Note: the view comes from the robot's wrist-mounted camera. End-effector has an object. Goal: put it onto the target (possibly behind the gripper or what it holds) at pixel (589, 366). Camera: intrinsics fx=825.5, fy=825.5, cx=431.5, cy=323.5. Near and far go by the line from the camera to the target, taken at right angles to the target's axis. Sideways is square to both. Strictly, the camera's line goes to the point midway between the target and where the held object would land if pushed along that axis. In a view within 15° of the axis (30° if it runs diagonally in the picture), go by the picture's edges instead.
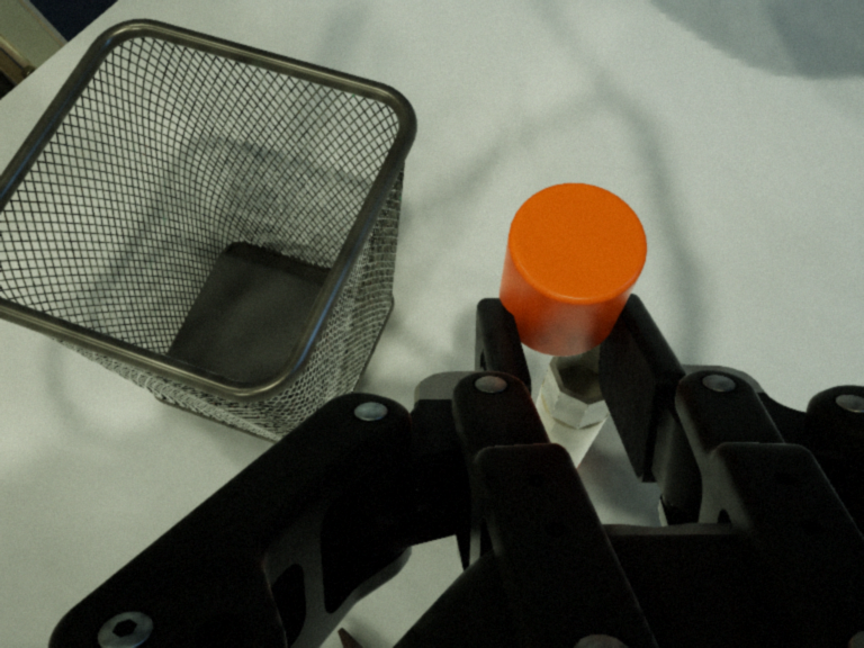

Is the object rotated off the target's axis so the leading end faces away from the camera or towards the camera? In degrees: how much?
towards, 1°

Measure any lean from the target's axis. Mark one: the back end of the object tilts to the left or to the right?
right

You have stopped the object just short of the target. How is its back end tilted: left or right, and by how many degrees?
Right, 2°

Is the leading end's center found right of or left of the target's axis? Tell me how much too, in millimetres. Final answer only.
left, 11 mm
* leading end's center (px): (558, 302)
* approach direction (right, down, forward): [0.04, 0.39, 0.92]
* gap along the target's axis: 36 mm
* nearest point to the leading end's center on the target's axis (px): (613, 306)
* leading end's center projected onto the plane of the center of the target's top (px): (542, 363)
